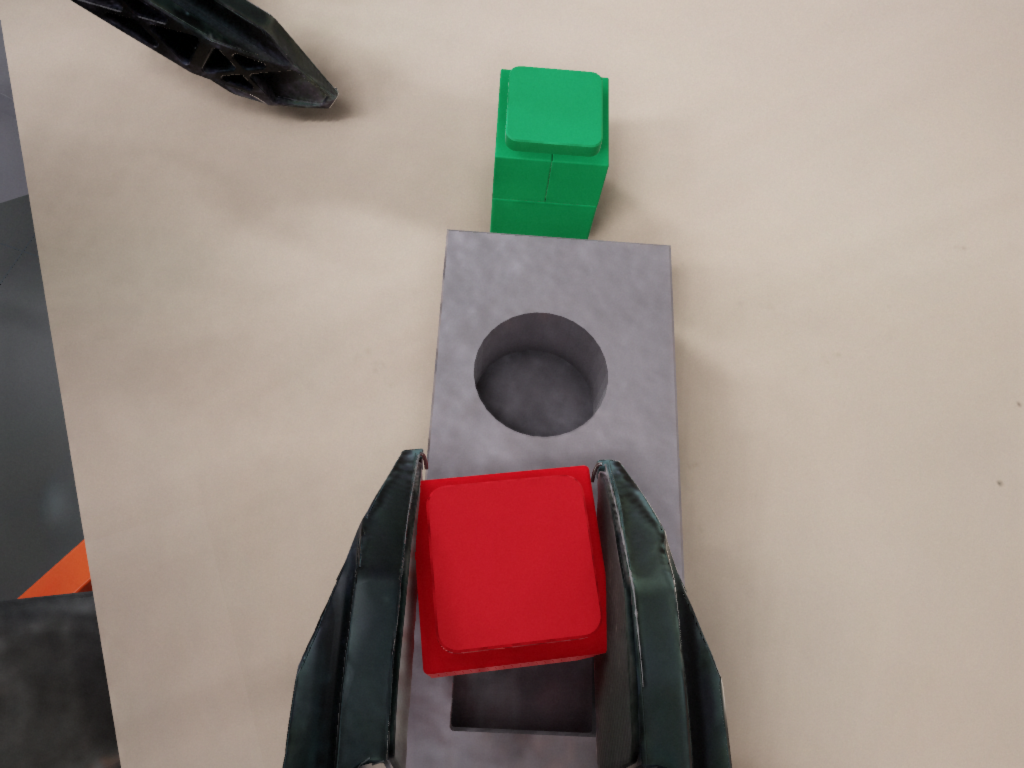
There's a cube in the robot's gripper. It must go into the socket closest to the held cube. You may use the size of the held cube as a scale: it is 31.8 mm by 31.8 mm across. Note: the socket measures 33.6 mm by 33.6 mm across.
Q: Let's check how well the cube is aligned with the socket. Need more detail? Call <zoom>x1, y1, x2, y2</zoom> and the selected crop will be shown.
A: <zoom>210, 268, 710, 768</zoom>
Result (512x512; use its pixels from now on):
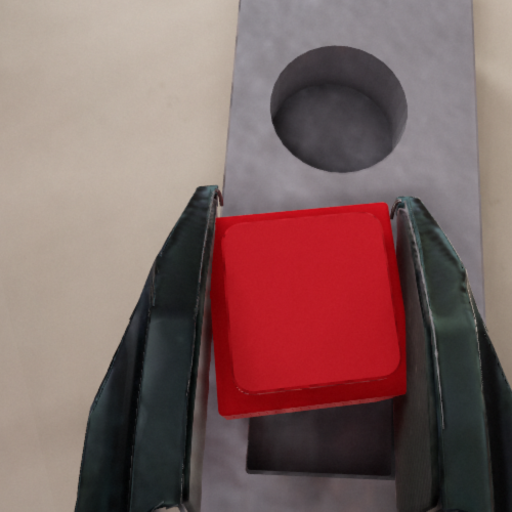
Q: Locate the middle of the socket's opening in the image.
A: (330, 390)
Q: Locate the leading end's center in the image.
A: (294, 330)
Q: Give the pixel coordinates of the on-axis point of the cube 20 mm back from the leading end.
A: (301, 317)
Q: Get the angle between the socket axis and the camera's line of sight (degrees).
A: 6
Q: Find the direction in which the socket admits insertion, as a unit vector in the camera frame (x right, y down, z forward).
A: [-0.06, 0.38, 0.92]
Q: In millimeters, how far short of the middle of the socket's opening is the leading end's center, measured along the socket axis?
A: Unclear when looking along the axis: roughly 0 to 19 mm. A look from the side would settle it.
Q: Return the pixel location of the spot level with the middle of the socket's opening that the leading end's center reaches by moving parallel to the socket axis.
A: (293, 333)
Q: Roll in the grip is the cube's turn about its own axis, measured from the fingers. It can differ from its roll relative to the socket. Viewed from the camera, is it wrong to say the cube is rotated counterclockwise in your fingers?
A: No
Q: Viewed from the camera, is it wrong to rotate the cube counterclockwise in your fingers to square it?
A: Yes
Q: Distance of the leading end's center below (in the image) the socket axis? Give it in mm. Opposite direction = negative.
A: -11.6
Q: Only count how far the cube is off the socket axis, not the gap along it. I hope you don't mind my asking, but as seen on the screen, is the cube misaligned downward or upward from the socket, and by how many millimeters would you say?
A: Upward, 11.6 mm
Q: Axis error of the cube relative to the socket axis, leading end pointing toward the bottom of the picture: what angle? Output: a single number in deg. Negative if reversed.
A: 0
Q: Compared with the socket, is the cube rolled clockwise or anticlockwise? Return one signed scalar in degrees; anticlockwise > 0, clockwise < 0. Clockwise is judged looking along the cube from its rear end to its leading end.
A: 9
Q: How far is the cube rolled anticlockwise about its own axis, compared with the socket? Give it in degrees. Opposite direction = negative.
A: 9
